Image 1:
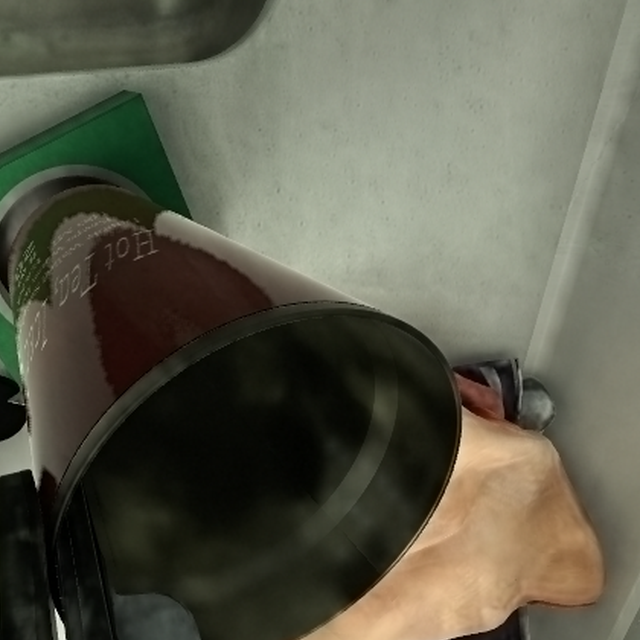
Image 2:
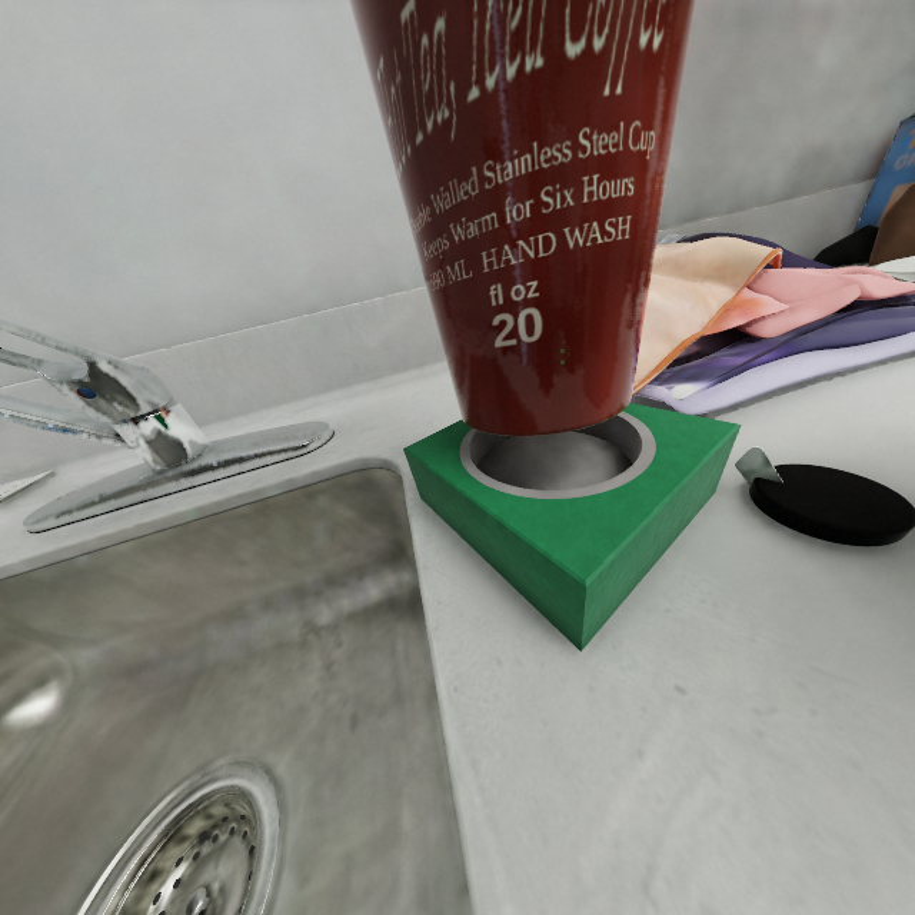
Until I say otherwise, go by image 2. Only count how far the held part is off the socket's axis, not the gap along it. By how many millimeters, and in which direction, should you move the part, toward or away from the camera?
3 mm toward the camera
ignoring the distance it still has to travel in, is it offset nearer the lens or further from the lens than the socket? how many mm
further from the lens, 3 mm
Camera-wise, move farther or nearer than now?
Nearer
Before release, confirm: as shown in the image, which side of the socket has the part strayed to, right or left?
Left
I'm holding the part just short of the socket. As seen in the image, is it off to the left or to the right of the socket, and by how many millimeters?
To the left, 3 mm
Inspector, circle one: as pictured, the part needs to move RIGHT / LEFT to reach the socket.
Right
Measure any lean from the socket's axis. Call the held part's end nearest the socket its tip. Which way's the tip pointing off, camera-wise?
Toward the camera.
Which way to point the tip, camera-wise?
Away from the camera.
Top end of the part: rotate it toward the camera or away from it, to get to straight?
Toward
